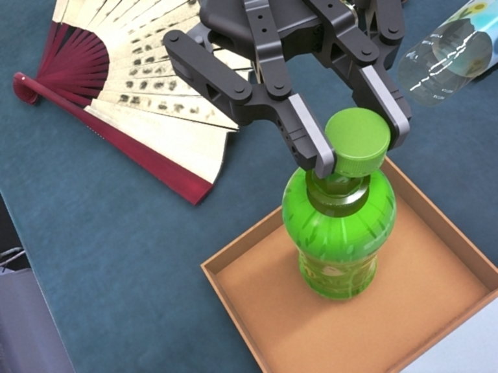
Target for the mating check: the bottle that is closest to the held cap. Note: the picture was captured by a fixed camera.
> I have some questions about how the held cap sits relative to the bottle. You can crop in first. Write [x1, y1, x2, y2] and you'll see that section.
[290, 90, 430, 230]
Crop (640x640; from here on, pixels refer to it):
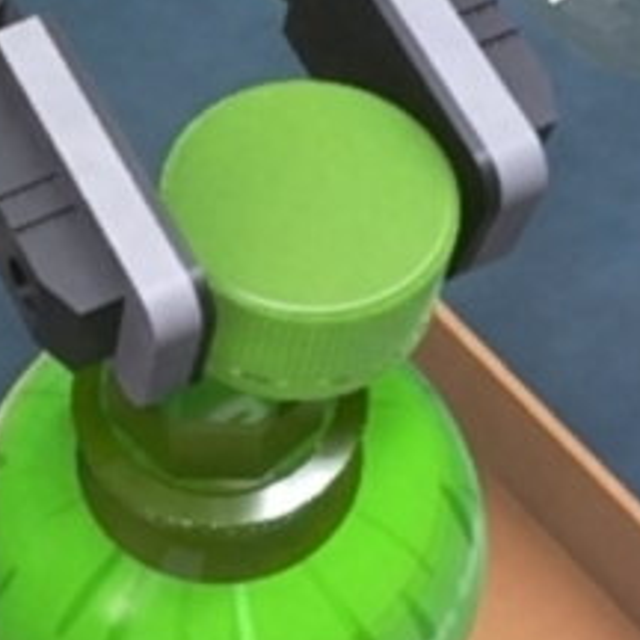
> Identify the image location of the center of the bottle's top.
[217, 337]
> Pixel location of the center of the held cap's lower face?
[289, 277]
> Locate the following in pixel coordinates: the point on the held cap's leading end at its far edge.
[292, 162]
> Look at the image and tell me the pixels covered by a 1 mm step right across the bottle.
9.4
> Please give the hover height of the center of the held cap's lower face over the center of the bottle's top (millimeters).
3.4 mm
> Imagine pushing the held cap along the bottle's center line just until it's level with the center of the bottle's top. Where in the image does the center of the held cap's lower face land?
[288, 292]
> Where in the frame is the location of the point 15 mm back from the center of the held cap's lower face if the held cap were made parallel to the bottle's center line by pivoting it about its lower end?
[294, 203]
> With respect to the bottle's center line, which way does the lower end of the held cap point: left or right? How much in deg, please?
left, 5°
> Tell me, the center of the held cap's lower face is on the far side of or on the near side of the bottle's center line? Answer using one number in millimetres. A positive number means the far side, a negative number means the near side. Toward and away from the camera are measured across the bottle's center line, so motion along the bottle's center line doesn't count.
+5.7
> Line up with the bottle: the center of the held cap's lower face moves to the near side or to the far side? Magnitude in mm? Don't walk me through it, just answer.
near side, 5.7 mm
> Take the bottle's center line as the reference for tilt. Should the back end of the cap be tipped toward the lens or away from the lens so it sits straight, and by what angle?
Toward the lens, 3°
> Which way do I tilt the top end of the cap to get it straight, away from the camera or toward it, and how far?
Toward the camera, 3 degrees
